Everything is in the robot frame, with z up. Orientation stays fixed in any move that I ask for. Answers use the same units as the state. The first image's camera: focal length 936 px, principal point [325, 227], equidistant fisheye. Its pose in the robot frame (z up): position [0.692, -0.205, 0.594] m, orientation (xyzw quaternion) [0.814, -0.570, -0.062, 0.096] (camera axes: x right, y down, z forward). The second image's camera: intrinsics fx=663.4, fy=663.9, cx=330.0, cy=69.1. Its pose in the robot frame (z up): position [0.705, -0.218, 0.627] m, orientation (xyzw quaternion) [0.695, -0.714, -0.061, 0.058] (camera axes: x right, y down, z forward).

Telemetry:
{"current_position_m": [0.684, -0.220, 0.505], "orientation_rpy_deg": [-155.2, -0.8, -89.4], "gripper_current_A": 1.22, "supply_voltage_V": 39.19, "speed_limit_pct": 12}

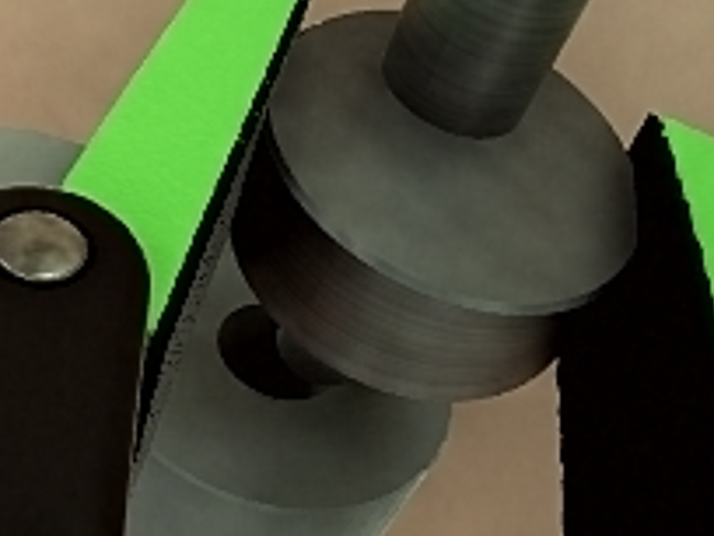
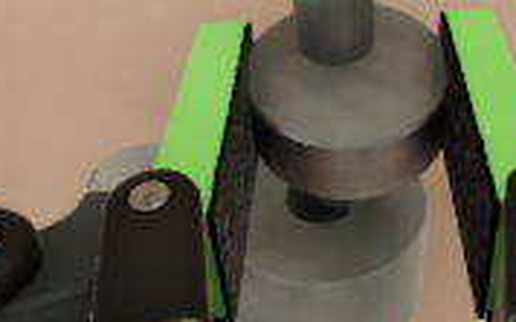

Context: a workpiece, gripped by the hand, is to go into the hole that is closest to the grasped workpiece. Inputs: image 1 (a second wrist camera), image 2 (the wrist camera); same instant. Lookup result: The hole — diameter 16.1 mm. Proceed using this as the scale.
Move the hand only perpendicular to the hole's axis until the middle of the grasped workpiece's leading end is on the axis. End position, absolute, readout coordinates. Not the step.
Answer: [0.684, -0.215, 0.505]
